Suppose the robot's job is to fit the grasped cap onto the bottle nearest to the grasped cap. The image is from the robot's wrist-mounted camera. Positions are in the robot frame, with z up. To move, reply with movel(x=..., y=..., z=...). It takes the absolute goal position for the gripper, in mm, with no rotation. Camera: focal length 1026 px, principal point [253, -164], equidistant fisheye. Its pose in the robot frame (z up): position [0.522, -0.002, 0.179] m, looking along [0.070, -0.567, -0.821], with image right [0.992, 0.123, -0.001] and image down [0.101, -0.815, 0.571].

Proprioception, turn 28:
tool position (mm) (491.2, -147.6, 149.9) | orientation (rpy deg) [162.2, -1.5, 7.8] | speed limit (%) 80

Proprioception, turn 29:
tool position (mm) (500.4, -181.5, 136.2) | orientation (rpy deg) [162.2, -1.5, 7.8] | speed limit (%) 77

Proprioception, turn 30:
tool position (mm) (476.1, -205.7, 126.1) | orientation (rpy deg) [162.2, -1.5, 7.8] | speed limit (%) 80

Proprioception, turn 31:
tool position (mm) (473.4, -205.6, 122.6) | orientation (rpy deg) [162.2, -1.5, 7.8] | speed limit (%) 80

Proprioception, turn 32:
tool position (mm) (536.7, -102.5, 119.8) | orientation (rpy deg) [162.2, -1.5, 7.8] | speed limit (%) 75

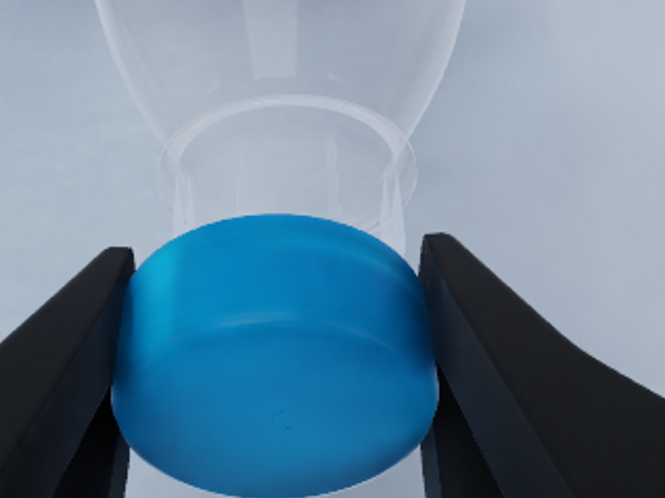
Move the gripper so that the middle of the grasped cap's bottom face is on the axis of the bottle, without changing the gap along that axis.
movel(x=538.6, y=-102.8, z=119.8)

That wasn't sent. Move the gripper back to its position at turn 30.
movel(x=476.1, y=-205.7, z=126.1)

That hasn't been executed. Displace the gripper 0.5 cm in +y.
movel(x=536.7, y=-97.5, z=119.8)
